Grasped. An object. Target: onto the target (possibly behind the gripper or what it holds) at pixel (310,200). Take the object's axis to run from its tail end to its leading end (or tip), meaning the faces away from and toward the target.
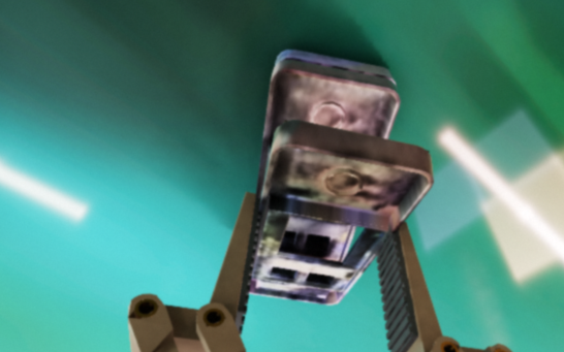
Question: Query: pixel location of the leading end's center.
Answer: (316, 226)
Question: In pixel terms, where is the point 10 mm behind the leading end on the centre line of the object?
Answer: (315, 245)
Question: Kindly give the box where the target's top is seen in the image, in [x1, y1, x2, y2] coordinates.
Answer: [244, 65, 406, 287]
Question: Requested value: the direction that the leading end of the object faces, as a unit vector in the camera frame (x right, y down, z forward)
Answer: [0.06, -0.85, 0.53]
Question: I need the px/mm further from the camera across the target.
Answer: 1.5
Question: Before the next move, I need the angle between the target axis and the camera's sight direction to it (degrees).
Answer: 39
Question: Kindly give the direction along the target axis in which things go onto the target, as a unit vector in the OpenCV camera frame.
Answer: [0.00, -0.67, 0.74]
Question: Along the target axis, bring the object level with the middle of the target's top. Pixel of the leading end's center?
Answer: (316, 194)
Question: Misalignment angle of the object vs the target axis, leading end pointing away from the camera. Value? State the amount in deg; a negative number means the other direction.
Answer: -16
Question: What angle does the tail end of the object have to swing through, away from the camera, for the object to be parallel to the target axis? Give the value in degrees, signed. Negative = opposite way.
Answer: -16
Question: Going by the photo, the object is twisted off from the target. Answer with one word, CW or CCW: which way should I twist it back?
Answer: CCW
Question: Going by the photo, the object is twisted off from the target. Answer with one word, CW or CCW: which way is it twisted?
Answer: CW
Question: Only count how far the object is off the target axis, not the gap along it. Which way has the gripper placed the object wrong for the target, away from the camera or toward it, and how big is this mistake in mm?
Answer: Toward the camera, 4 mm.
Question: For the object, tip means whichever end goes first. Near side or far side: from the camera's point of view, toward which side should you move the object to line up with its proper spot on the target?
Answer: Far side
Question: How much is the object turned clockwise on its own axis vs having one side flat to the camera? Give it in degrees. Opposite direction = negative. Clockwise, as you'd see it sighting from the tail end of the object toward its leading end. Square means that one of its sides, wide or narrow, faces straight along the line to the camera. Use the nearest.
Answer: 11
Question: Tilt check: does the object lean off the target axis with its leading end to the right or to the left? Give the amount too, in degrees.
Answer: 4° right
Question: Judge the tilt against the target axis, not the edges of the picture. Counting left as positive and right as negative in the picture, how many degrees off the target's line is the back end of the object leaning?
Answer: 4°
